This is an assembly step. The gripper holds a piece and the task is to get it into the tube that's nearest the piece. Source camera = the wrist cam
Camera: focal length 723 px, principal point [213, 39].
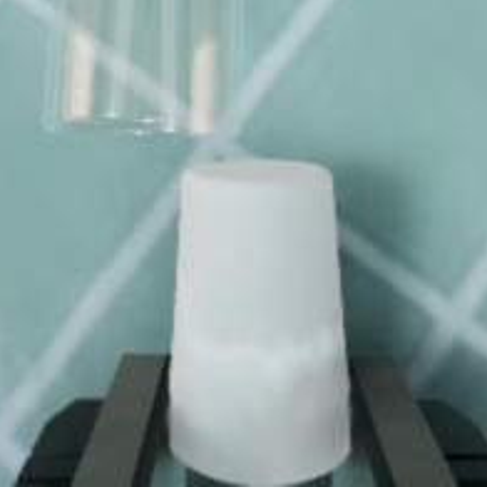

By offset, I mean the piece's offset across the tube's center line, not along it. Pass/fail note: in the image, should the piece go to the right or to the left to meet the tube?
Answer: To the left

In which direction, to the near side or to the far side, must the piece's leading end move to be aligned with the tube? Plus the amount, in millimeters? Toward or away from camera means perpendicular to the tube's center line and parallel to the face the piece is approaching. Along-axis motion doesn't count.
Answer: Hard to tell from this view: somewhere between 10 mm to the near side and 1 mm to the far side. A closer look or another angle would help.

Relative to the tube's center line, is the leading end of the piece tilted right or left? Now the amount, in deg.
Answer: 2° left

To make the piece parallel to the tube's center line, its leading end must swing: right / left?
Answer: Right

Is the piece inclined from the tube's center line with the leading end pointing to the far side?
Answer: No

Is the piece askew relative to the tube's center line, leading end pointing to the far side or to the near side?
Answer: Near side

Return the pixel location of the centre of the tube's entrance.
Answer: [142, 131]

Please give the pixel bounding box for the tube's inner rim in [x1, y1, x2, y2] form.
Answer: [51, 124, 232, 137]

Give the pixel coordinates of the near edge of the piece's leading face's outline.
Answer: [263, 181]

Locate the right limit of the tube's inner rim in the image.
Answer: [232, 134]

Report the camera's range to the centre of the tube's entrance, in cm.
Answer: 7.4 cm

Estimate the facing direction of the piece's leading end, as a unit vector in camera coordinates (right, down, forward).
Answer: [-0.01, -1.00, 0.02]

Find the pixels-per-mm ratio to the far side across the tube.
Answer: 1.0

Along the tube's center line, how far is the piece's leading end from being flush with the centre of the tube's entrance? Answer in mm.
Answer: 3 mm

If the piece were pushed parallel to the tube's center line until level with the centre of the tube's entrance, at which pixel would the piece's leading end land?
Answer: [257, 137]

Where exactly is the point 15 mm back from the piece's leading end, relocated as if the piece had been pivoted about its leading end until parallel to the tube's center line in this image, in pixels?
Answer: [254, 316]
